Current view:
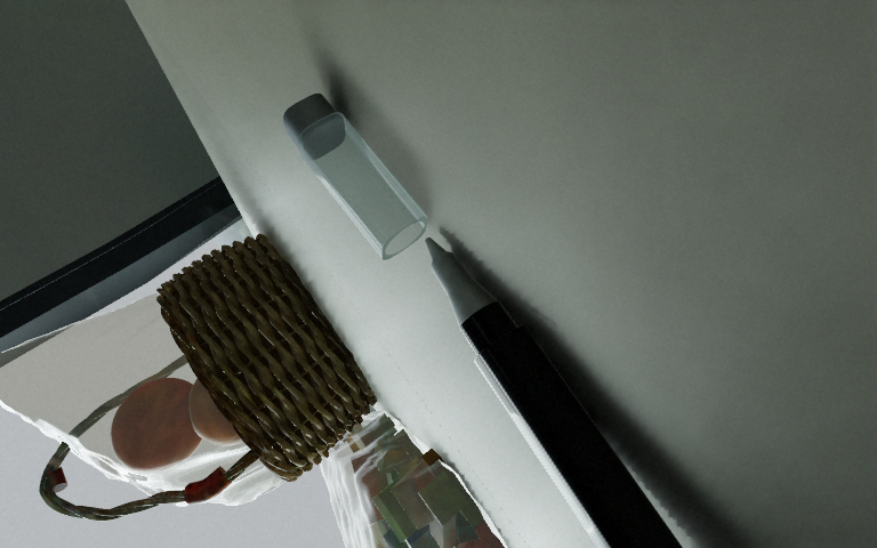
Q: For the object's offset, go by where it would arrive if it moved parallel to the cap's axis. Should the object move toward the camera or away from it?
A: toward
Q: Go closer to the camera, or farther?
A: Closer.
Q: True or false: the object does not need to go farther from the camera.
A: True
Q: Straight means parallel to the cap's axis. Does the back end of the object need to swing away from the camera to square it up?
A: Yes
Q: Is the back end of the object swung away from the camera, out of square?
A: No
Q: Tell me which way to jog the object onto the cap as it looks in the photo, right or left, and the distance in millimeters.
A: Left, 3.2 millimeters
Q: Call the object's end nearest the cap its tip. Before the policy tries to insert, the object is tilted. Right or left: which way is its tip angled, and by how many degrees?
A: Right, 5 degrees
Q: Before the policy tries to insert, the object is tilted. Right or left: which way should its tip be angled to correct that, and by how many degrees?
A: Left, 5 degrees
